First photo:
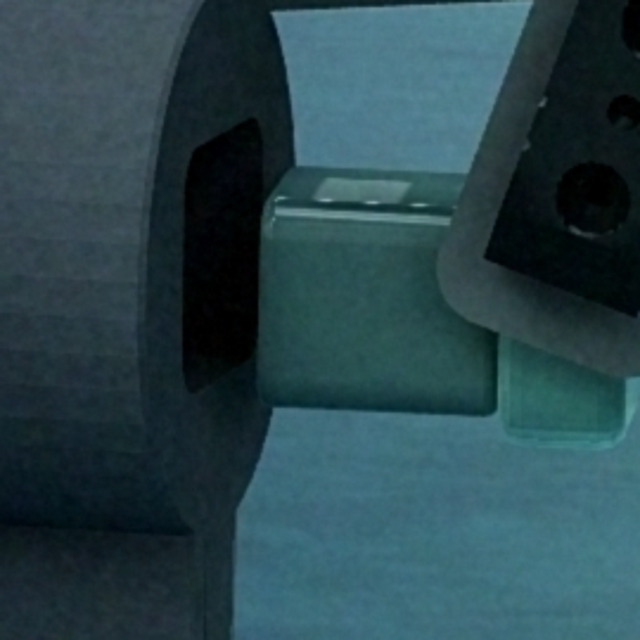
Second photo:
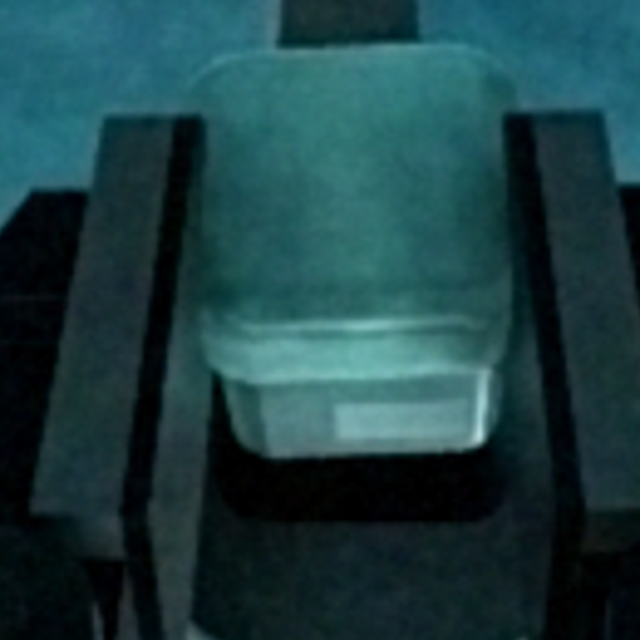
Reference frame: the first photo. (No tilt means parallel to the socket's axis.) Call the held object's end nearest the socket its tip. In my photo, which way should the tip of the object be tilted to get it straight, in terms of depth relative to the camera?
Away from the camera

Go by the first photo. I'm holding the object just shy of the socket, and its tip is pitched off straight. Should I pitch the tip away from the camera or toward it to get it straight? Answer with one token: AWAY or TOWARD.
AWAY

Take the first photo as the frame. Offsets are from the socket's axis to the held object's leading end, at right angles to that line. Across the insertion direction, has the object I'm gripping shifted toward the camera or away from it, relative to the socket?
It has shifted away from the camera.

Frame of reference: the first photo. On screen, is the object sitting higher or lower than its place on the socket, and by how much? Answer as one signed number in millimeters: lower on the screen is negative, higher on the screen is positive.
-2 mm

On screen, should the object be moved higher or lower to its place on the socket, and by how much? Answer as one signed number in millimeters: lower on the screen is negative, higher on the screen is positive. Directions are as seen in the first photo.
+2 mm

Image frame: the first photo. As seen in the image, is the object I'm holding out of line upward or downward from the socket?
downward
